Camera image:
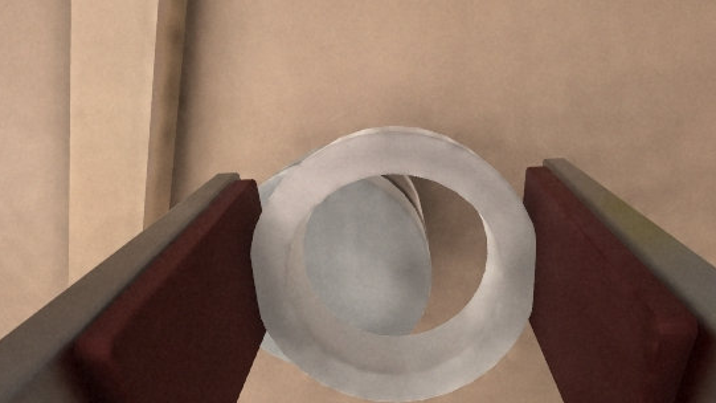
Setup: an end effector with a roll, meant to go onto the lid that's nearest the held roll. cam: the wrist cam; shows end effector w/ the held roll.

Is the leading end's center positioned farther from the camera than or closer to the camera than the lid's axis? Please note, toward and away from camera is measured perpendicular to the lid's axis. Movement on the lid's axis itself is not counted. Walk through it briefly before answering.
Leading end at (395, 254), lid at (324, 279)
Gap along the axis ≈ 16.0 mm
Pushed straight on, it lands at (395, 229)
Its miss has a component of 64.9 px closer to the camera
Scale that way ≈ 4.25 px/mm
Offset = 64.9 / 4.25 = 15.3 mm
Final answer: closer

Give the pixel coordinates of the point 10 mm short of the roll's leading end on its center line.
(394, 275)

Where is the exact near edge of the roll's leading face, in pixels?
(427, 129)

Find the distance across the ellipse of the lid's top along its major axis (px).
219

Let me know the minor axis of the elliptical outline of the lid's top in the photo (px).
195

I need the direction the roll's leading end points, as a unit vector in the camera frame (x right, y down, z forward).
[0.00, -0.34, 0.94]

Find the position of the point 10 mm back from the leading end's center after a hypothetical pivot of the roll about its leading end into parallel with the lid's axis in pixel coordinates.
(395, 275)
